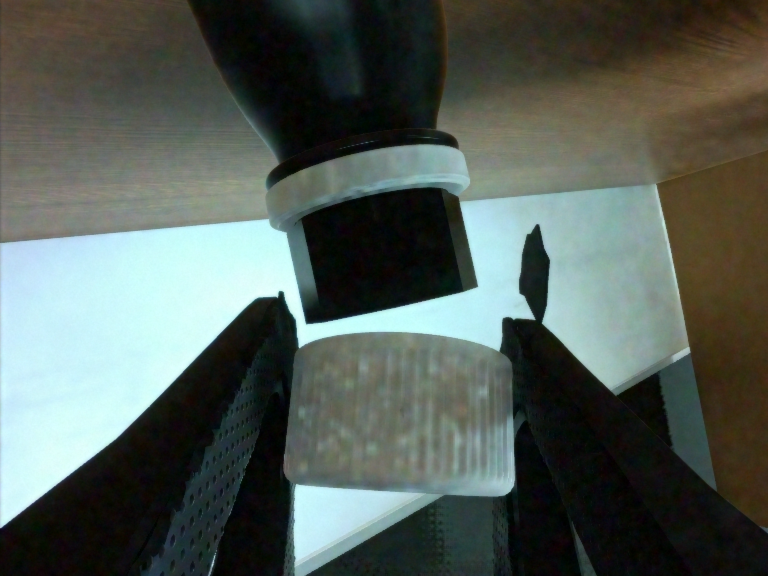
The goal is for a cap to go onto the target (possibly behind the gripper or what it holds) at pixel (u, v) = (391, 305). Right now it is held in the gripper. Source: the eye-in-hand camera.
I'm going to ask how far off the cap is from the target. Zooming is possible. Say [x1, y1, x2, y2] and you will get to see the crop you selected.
[280, 250, 590, 560]
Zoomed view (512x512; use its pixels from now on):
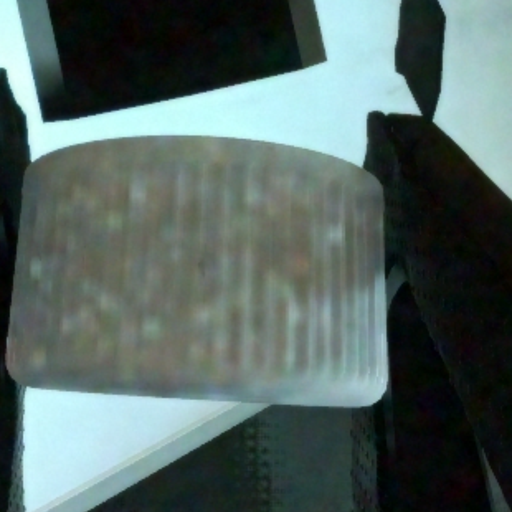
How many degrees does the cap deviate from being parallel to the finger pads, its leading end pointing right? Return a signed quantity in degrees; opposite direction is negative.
2
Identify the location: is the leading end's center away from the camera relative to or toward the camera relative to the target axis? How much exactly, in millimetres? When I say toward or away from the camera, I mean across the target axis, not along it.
Unclear from this view: probably between 5.0 mm toward and 17.0 mm away. A closer look or another angle would help.
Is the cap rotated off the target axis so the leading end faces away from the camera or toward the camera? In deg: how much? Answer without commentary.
24 degrees away
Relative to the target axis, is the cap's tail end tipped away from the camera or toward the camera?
Toward
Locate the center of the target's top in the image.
x=184, y=92
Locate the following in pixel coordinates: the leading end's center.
x=201, y=190
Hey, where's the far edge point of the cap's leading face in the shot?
x=194, y=227
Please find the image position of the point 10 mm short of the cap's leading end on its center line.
x=196, y=309
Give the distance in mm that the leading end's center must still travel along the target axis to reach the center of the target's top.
8.6 mm
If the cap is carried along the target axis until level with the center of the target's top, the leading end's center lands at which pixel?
x=180, y=93
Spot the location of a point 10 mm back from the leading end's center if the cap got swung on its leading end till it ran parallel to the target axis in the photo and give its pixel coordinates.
x=226, y=303
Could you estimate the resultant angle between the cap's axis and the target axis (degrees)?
27
